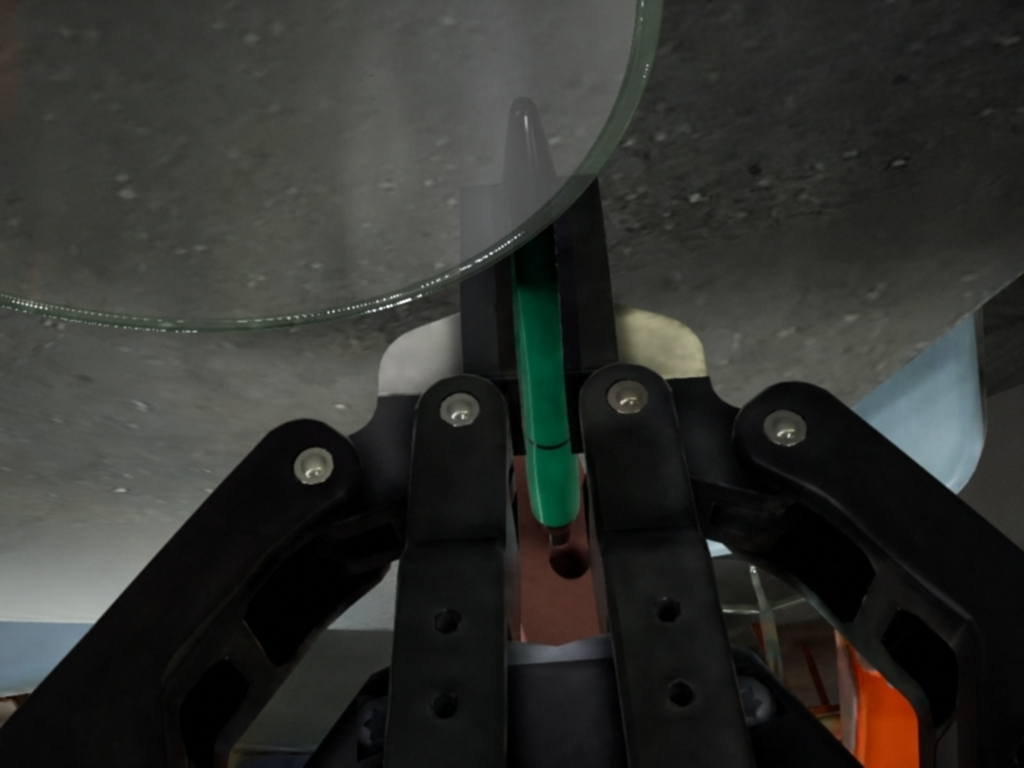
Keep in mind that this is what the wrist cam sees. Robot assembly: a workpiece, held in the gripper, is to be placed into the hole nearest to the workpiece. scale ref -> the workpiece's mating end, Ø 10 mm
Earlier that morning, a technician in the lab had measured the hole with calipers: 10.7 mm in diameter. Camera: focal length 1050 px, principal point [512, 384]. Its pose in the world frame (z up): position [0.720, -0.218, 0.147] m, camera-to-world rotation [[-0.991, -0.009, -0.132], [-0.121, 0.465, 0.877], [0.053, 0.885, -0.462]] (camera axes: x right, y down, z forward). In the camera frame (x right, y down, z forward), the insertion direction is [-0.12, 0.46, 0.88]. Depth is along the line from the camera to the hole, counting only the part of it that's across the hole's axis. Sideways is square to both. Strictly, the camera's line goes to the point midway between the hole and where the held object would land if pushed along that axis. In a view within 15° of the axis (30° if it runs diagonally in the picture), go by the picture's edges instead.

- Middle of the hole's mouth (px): [569, 558]
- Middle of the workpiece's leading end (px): [557, 535]
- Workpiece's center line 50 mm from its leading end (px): [549, 436]
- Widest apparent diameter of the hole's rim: 42 px
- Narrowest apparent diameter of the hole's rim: 39 px
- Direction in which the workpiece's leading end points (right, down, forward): [0.07, 0.55, 0.83]
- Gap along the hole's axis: 3.4 mm
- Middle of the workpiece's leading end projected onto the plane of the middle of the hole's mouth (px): [555, 540]
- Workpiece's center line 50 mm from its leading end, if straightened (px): [595, 455]
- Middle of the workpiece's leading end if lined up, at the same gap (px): [572, 554]

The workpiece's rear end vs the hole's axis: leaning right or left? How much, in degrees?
Left, 12°

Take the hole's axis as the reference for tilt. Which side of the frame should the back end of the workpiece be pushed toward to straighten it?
Right

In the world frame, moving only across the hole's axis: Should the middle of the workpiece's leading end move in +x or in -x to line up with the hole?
-x

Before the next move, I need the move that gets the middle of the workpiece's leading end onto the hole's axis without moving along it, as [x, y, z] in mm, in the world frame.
[-3.3, 0.0, 4.9]

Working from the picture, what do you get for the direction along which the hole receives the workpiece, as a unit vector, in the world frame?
[0.00, 1.00, 0.00]

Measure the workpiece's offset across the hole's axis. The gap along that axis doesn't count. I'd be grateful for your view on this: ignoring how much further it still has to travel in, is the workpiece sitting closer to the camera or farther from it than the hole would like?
farther

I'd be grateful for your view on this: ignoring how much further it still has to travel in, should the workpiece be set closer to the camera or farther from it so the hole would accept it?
closer
